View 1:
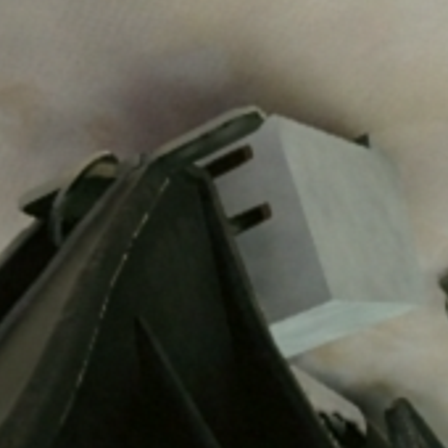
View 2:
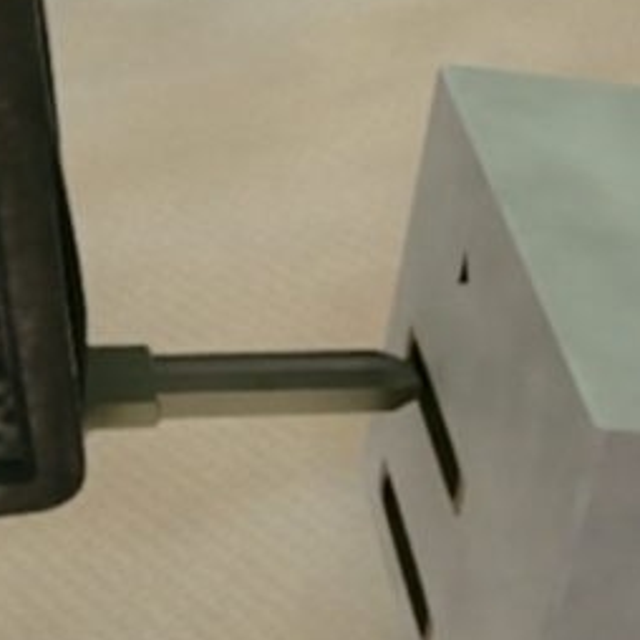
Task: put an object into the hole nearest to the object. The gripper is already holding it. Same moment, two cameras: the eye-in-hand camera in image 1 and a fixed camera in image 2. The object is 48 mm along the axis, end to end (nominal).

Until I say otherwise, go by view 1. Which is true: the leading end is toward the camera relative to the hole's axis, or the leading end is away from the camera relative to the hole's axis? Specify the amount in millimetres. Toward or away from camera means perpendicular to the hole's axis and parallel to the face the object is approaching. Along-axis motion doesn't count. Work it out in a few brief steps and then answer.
View 1: leading end at [233, 233], hole at [222, 231]
View 2: leading end at [416, 378], hole at [433, 417]
Let g be the gap along the axis, d the offset away from view 1's camera, and s the offset downward in view 1
s ≈ 0.1 mm
In view 1 it looks -1.9 mm out along the axis: 0.55 g + 0.84 d = -1.9
In view 2 it looks 1.3 mm out along the axis: 0.97 g - 0.12 d - 0.21 s = 1.3
Solving: g = 1.0 mm, d = -2.9 mm
Final answer: toward, 2.9 mm
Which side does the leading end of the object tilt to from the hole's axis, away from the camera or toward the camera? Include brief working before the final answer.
If it were straight, the object would be seen about 33° from end-on
It's seen about 36° from end-on
Its rear end leans 36 - 33 = 3° away from the camera, so its leading end points toward the camera
Final answer: toward
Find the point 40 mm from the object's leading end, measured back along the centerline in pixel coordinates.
[82, 183]
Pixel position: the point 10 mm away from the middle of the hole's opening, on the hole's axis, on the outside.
[191, 226]
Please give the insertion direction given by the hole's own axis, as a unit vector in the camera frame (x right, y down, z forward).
[0.55, 0.18, 0.81]
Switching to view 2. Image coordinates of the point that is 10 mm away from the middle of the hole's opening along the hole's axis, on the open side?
[291, 408]
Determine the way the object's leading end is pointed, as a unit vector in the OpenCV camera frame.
[0.96, -0.04, 0.26]
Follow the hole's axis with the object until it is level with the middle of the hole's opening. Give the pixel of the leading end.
[430, 379]
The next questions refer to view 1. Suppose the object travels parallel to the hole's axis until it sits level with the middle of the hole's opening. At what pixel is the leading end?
[236, 233]
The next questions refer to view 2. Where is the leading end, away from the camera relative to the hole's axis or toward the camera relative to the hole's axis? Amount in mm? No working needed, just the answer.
away, 1.5 mm
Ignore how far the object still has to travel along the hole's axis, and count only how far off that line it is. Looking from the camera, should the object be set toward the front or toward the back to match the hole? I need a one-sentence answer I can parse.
It should be set toward the front.
